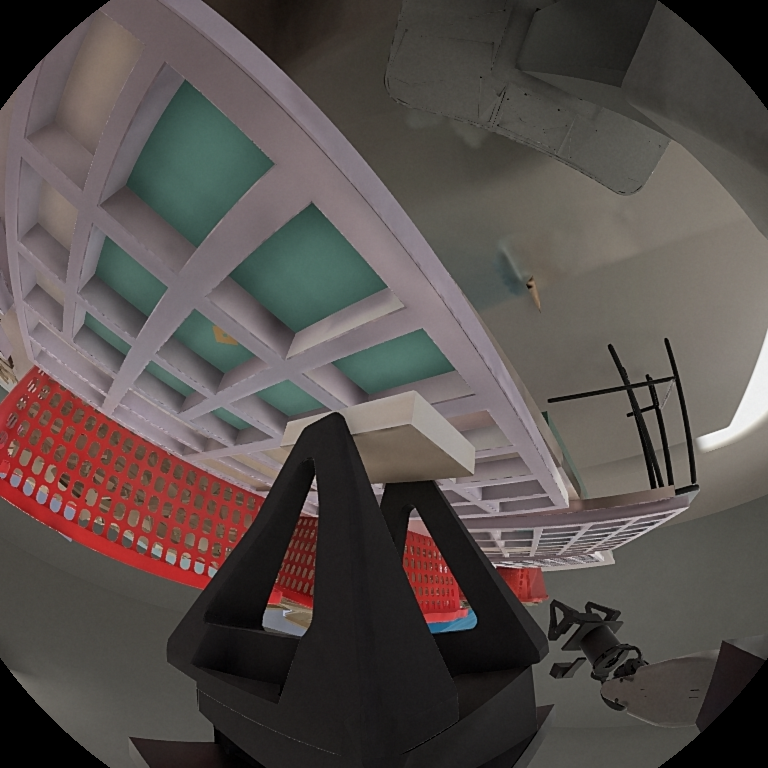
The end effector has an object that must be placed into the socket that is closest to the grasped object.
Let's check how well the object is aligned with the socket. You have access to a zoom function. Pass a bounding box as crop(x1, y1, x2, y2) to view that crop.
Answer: crop(170, 230, 560, 620)
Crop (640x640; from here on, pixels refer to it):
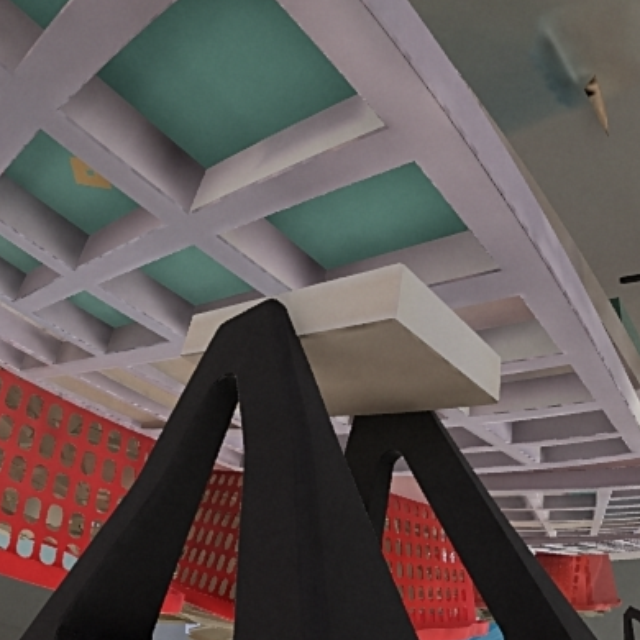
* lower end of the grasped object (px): x=342, y=337
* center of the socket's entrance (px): x=356, y=251
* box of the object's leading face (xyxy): [192, 260, 502, 381]
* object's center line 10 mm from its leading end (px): x=333, y=383
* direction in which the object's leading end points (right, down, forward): [0.16, -0.82, 0.55]
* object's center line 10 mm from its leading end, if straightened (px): x=334, y=383
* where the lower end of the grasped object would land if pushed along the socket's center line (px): x=360, y=231

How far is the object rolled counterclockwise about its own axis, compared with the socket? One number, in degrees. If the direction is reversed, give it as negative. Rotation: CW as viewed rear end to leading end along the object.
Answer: 1

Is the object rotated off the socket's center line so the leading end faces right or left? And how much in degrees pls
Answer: right, 1 degree

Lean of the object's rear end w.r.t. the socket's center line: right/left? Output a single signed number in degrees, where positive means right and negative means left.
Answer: -1

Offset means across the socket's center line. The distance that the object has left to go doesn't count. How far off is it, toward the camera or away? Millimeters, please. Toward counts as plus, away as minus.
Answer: +8 mm

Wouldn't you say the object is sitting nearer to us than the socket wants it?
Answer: Yes

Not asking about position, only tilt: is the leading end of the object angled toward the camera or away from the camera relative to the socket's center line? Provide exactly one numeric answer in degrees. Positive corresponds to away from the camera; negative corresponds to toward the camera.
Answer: -1

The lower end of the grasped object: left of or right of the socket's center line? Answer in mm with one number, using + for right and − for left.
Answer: 0
